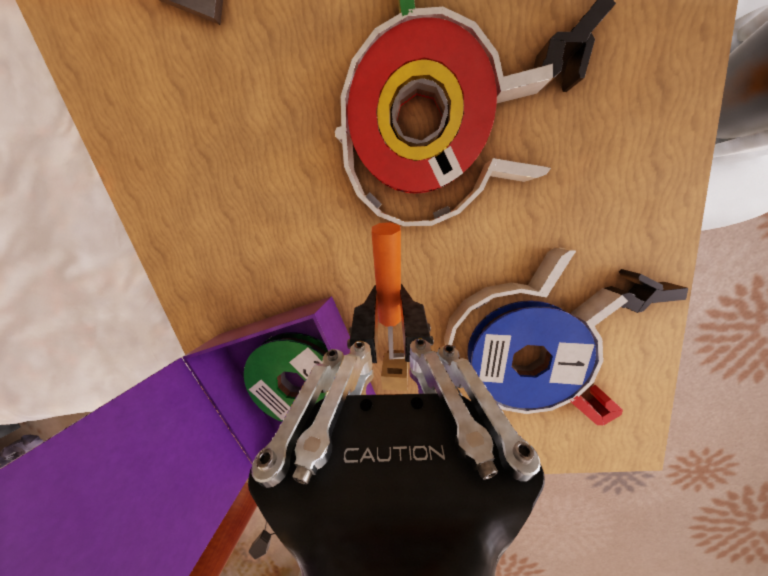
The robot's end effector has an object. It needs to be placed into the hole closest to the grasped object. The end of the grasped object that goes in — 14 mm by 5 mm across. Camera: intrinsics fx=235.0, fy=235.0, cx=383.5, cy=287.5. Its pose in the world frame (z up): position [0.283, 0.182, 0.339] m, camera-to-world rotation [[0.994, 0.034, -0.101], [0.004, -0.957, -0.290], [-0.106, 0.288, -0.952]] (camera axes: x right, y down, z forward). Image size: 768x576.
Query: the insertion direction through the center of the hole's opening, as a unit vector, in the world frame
[0.03, -0.94, -0.33]
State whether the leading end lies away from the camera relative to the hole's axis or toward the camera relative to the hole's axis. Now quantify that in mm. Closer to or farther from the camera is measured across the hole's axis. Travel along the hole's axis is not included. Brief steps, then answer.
Leading end at (396, 356), hole at (394, 371)
Gap along the axis ≈ 25.7 mm
Pushed straight in, it lands at (397, 373)
Its miss has a component of 2.7 px toward the camera
Scale that way ≈ 0.89 px/mm
Offset = 2.7 / 0.89 = 3.0 mm
So: Toward, 3.0 mm
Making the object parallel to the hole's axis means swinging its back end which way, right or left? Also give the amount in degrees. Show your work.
Leading end at (396, 356)
50 mm back along its center line: (396, 318)
If it were straight, that would be at (395, 316)
The difference has a component of 0.8 px right
At about 1.27 px/mm, that's 0.8 / 1.27 = 0.6 mm
Its back end leans asin(0.6 / 50) = 1° that way, so its leading end points left
So: Left, 1°
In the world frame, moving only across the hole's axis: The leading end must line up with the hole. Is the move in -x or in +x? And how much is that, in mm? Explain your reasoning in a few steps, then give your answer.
Move right ≈ -2.8 mm, along [0.99, 0.06, -0.09]
Move away from the camera ≈ 3.0 mm, along [-0.10, 0.33, -0.94]
x: -2.8 × 0.99 + 3.0 × -0.1 = -3.1 mm
So: -x, 3.1 mm
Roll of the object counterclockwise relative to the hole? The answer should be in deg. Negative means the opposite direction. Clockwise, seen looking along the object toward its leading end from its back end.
8
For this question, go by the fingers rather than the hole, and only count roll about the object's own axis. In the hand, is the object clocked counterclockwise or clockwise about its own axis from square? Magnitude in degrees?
Counterclockwise, 1°
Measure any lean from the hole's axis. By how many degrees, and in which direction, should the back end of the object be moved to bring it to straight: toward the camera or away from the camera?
2°, away from the camera
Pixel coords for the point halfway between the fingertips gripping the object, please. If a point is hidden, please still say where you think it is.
(388, 286)
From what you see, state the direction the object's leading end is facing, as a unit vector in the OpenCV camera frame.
[0.05, 0.79, 0.62]
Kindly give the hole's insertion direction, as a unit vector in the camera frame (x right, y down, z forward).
[0.06, 0.81, 0.59]
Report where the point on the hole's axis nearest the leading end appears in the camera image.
(393, 354)
